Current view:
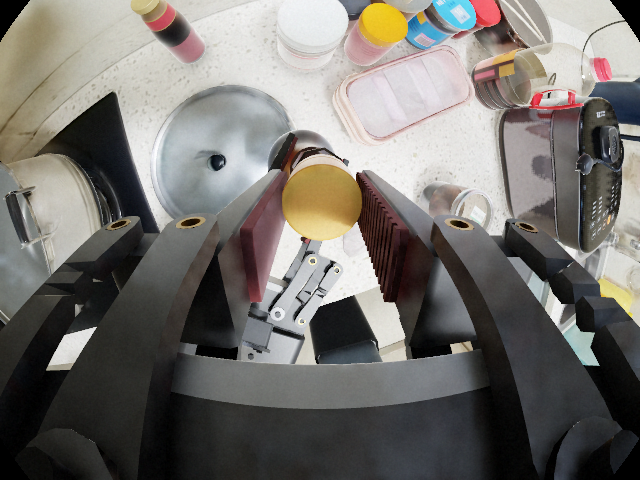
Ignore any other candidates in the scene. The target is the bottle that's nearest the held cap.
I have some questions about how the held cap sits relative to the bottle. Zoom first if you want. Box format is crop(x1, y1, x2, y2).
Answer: crop(250, 90, 380, 220)
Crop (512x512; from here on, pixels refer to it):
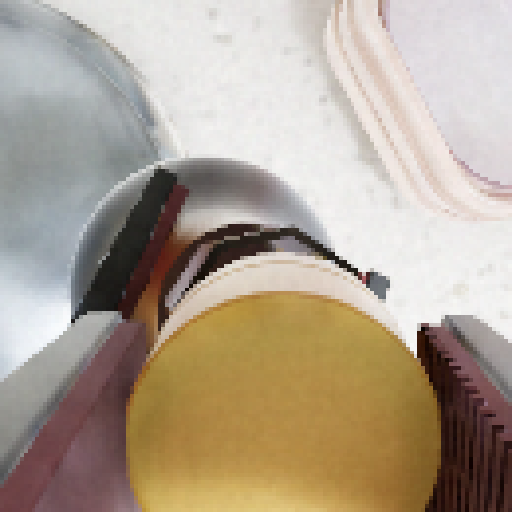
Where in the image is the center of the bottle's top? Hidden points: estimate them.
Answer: (275, 326)
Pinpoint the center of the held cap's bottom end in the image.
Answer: (280, 374)
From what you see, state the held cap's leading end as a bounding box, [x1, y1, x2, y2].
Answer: [157, 253, 404, 489]
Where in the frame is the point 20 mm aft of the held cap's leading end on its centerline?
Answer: (282, 418)
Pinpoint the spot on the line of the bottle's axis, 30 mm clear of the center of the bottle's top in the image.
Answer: (313, 344)
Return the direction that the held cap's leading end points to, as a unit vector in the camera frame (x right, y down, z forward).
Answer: [0.00, -0.45, 0.89]
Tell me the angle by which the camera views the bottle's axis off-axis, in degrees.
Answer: 9
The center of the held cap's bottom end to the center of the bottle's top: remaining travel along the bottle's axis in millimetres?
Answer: Can't tell exactly from nearly end-on: about 0 to 11 mm. A look from the side would help.
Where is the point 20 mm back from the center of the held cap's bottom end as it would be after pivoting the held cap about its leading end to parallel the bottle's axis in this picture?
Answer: (305, 394)
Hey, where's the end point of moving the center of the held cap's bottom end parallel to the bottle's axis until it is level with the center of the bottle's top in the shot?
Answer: (275, 370)
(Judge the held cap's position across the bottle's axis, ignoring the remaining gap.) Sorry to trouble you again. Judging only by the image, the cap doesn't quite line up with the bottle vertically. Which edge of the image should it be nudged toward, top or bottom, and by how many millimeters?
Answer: Top, 6.1 mm
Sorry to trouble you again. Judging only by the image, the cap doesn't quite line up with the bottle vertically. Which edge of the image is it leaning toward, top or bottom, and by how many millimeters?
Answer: Bottom, 6.1 mm
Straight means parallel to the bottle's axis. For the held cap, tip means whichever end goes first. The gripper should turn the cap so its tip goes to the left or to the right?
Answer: So the tip goes to the left.
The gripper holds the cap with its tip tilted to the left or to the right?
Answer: The tip is tilted to the right.
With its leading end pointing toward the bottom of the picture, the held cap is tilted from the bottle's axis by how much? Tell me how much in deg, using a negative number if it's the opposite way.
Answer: -8
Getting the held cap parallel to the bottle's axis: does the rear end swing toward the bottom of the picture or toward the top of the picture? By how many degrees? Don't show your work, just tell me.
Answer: 8° up
